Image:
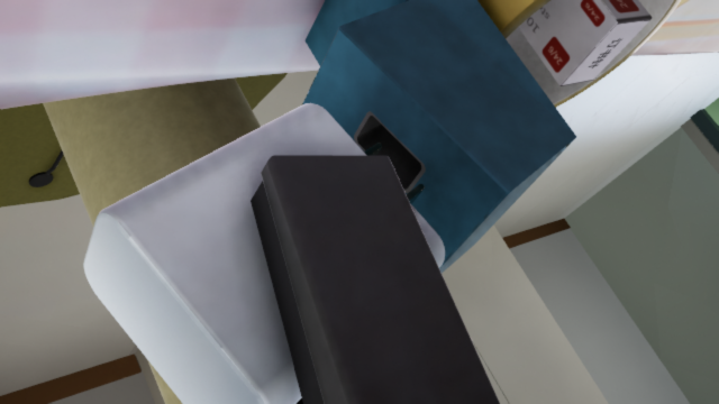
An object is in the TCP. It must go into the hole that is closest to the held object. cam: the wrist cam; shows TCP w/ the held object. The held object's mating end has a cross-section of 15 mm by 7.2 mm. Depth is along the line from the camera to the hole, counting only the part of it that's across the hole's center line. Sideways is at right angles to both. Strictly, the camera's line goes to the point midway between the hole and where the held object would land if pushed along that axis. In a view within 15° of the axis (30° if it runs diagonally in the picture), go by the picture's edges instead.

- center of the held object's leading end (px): [397, 171]
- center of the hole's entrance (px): [388, 152]
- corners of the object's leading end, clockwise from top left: [381, 139], [427, 186], [412, 203], [368, 158]
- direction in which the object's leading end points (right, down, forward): [0.62, -0.43, 0.66]
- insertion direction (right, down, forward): [0.63, -0.41, 0.66]
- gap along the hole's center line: 0.28 cm
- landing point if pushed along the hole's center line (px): [404, 167]
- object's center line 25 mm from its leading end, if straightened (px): [323, 219]
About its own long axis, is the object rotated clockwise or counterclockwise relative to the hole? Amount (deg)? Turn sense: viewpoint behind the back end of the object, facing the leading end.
1° clockwise
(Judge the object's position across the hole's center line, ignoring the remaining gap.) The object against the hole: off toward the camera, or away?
toward the camera
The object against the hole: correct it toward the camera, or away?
away
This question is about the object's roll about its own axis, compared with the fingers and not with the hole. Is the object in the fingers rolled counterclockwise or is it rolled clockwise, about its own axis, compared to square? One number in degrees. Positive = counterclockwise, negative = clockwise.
3
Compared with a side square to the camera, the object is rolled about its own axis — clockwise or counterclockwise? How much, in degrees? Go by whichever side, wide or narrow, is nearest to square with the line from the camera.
14° counterclockwise
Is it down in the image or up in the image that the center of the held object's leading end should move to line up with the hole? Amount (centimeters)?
0.47 cm up
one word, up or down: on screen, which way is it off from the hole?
down
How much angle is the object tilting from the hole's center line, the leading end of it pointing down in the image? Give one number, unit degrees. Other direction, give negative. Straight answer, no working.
-1
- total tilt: 1°
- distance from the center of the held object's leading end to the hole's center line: 0.50 cm
